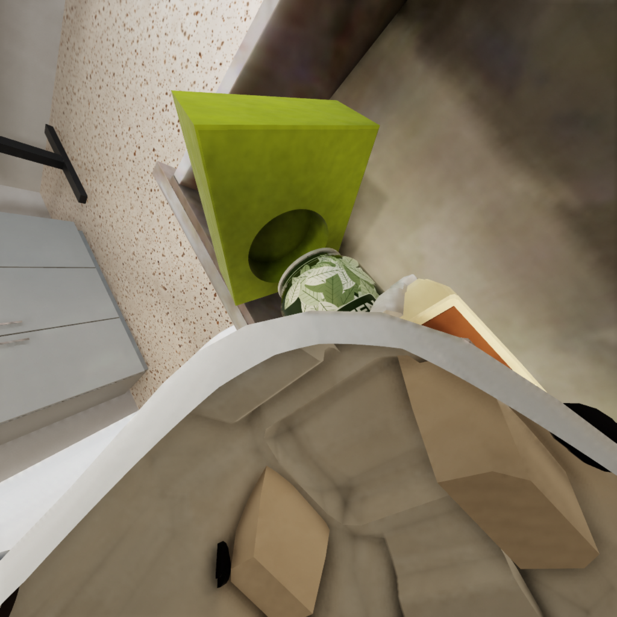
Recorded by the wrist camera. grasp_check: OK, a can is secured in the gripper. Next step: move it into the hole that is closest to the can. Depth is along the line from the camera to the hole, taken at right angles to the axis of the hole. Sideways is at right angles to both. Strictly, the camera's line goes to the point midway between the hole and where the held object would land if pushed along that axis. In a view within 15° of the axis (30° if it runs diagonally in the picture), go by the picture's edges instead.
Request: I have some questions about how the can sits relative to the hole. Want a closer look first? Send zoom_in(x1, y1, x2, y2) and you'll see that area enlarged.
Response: zoom_in(210, 170, 360, 320)
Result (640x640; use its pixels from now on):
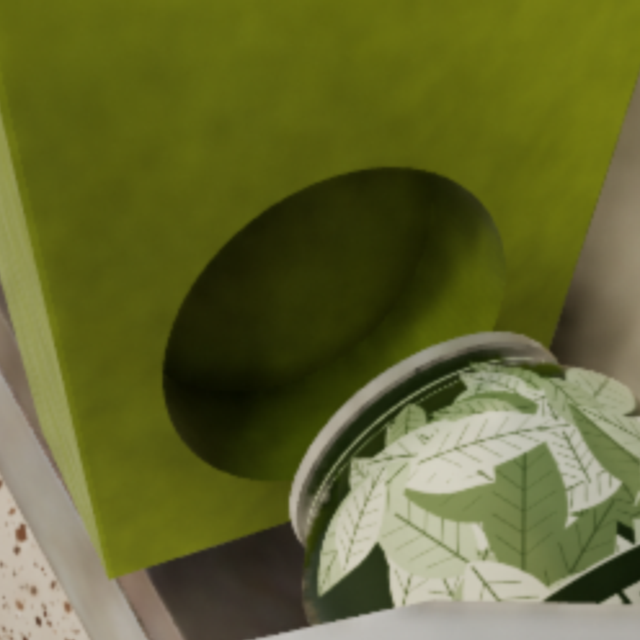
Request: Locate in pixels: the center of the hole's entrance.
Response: x=345, y=346
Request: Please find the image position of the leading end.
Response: x=427, y=454
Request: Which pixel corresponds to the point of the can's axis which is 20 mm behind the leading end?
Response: x=486, y=537
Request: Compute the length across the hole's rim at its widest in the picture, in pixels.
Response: 381 px
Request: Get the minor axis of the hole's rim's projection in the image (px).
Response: 265 px
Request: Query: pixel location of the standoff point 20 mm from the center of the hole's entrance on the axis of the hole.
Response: x=396, y=417
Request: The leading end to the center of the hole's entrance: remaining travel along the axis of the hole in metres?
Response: 0.0275 m
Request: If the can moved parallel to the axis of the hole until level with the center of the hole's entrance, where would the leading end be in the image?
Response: x=357, y=356
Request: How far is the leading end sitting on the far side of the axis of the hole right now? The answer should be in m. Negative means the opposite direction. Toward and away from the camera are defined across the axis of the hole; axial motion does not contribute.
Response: 0.0042
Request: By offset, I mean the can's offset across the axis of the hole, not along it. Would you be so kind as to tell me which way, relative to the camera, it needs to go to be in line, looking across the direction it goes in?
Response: Toward the camera
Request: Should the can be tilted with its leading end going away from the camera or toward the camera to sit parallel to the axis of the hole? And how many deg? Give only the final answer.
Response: Away, 1°
